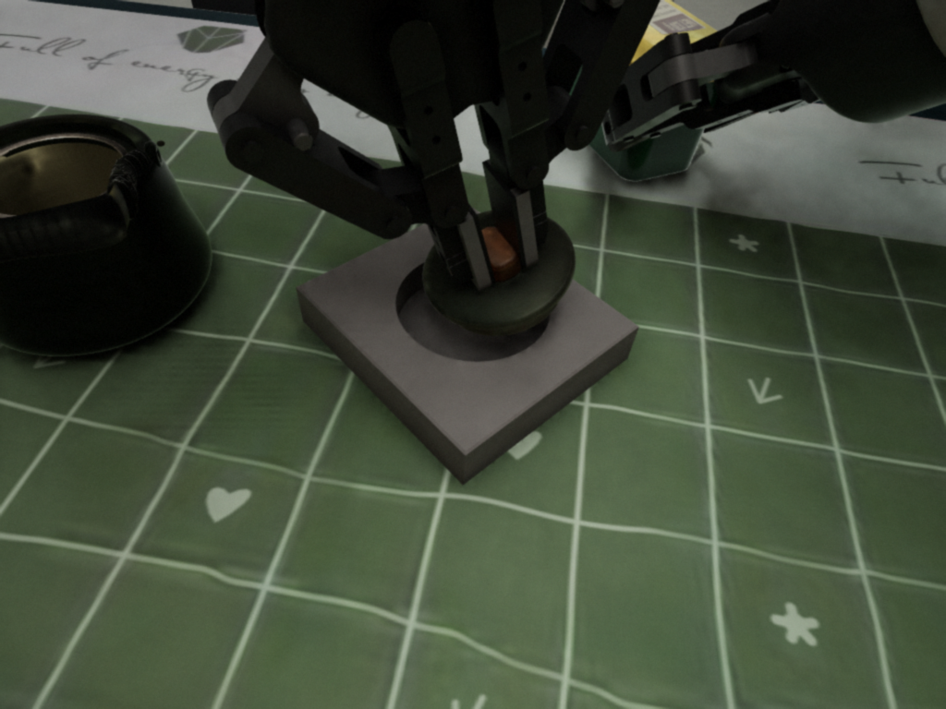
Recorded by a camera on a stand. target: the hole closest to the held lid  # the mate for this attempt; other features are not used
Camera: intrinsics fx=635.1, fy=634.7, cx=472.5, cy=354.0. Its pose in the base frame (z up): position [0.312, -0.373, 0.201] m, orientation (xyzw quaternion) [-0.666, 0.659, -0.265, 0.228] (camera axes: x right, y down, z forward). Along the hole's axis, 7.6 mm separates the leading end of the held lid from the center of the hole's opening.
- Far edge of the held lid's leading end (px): (504,241)
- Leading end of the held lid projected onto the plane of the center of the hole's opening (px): (501,299)
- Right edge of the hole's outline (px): (550,309)
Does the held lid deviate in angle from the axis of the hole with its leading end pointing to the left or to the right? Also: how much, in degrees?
Right, 13.8°
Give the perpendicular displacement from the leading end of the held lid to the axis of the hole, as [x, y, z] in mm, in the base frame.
[-1.9, 11.3, 0.0]
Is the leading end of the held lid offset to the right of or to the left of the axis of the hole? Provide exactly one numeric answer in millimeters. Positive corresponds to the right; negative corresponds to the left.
11.0
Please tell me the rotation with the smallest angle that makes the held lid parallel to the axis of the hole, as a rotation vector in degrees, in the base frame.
[15, 6, 0]
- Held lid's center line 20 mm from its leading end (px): (494,252)
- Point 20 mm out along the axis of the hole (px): (476,264)
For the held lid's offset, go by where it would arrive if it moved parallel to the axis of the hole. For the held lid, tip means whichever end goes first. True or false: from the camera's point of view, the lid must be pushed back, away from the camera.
False
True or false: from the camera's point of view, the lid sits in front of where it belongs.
False
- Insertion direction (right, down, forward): [-0.05, 0.65, 0.76]
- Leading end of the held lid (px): (502,286)
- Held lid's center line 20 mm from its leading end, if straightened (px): (507,247)
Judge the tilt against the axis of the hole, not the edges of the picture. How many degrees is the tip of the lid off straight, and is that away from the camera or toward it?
8.0°, away from the camera
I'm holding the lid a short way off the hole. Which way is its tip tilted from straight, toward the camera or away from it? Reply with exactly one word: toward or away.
away
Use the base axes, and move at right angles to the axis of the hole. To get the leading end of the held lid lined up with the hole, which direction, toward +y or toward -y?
+y
